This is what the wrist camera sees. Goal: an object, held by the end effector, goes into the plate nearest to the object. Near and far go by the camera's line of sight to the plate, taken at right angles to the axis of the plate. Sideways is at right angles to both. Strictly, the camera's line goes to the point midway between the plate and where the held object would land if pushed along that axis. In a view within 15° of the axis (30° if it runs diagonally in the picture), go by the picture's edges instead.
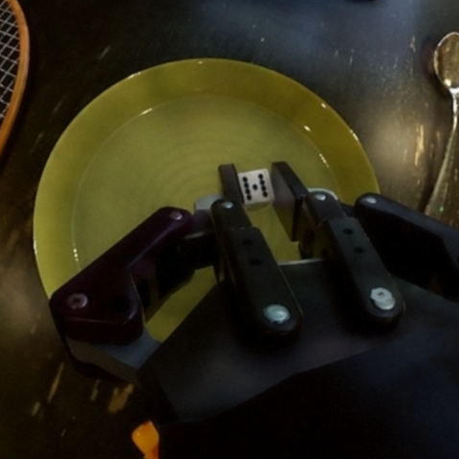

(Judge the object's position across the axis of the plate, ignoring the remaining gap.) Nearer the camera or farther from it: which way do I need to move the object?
Nearer the camera.
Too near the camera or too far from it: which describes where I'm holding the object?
Too far from it.
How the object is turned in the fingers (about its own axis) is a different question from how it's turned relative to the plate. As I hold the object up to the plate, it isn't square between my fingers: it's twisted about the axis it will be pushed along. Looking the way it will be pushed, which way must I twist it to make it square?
Clockwise
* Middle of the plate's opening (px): (214,211)
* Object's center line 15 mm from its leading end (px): (255,187)
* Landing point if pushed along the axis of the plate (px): (249,198)
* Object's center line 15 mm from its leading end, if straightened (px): (255,188)
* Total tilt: 1 degree
